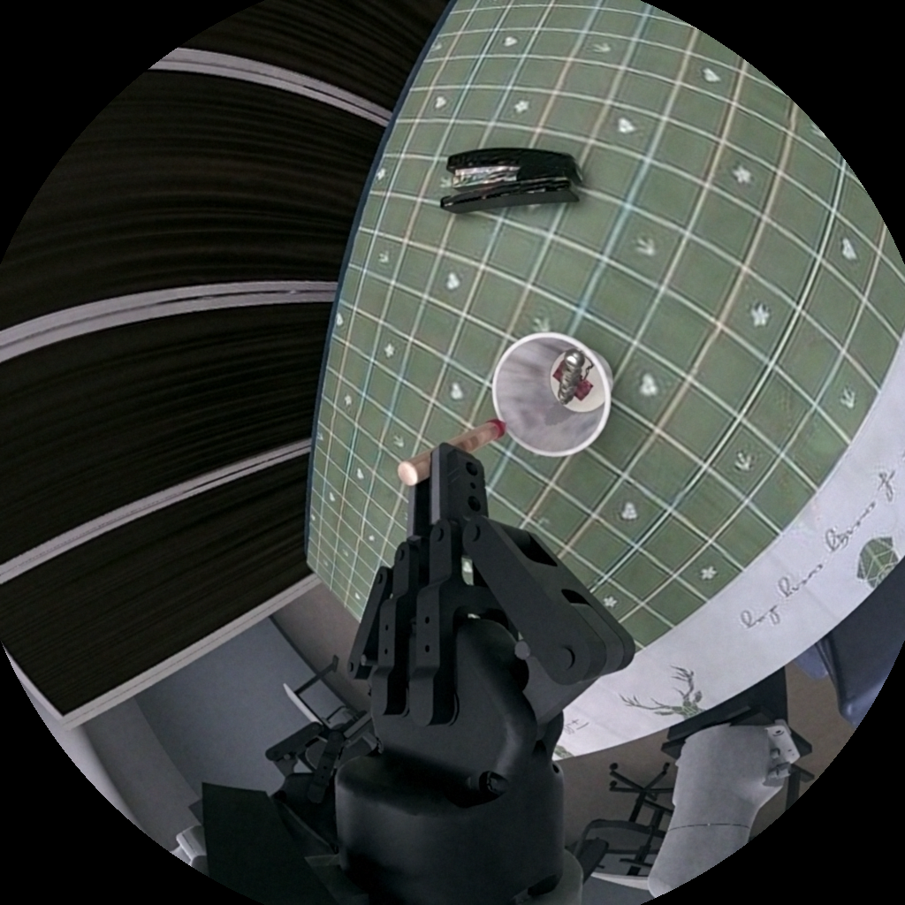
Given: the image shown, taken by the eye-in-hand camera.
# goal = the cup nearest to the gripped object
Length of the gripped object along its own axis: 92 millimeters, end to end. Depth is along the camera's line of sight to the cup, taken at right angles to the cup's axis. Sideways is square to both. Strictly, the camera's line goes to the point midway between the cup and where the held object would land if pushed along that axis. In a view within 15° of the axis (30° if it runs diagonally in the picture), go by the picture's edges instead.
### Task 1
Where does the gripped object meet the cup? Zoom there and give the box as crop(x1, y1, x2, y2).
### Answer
crop(400, 220, 670, 490)
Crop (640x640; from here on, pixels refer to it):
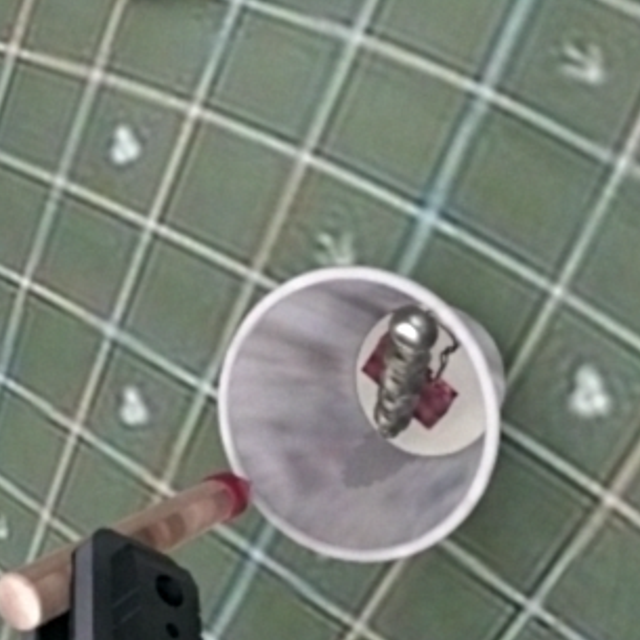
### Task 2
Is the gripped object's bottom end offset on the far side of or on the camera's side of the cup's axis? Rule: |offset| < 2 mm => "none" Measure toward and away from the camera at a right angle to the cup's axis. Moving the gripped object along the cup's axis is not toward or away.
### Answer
Far side
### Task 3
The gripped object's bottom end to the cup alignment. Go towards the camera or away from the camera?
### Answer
Towards
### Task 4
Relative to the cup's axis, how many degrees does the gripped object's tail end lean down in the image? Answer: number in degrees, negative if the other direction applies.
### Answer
-0.4
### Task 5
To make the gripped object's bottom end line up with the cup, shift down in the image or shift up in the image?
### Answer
Up
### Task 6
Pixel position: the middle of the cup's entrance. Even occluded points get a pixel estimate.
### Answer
(349, 418)
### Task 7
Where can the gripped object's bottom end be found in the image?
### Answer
(250, 482)
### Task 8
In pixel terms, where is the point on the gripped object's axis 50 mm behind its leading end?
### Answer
(146, 535)
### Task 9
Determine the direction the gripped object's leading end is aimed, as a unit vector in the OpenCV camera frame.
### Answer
[0.57, -0.29, 0.77]
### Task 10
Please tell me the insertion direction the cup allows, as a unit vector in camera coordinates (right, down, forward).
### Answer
[0.57, -0.30, 0.76]
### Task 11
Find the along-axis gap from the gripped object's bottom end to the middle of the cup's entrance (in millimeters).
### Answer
0.8 mm
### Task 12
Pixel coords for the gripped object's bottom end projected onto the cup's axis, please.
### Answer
(348, 418)
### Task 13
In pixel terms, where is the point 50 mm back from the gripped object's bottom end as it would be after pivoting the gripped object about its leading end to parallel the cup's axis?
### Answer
(145, 538)
